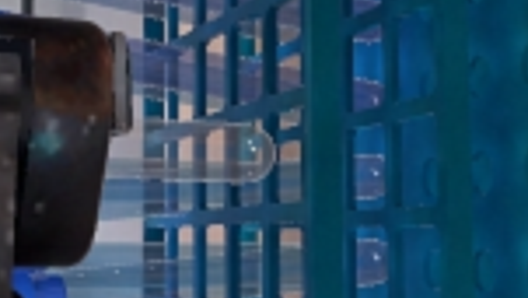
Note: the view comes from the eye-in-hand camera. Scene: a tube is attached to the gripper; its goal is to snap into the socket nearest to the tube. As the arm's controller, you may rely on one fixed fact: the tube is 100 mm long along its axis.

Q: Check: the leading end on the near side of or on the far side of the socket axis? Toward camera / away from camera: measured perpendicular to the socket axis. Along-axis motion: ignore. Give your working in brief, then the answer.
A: Leading end at (272, 154), socket at (285, 155)
Gap along the axis ≈ 4.1 mm
Pushed straight in, it lands at (291, 155)
Its miss has a component of 5.9 px to the near side
Scale that way ≈ 2.03 px/mm
Offset = 5.9 / 2.03 = 2.9 mm
Answer: Near side

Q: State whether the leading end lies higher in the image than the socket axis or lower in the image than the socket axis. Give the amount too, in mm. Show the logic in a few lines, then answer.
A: Leading end at (272, 154), socket at (285, 155)
Gap along the axis ≈ 4.1 mm
Pushed straight in, it lands at (291, 155)
Its miss has a component of 1.1 px toward the top of the picture
Scale that way ≈ 4.98 px/mm
Offset = 1.1 / 4.98 = 0.2 mm
Answer: 0.2 mm higher

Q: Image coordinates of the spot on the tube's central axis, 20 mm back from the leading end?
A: (179, 150)

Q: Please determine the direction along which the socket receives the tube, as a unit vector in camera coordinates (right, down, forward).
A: [0.96, 0.04, 0.28]

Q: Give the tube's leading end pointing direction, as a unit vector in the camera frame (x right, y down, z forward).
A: [0.94, 0.06, 0.33]

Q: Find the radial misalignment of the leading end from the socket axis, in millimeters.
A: 2.9
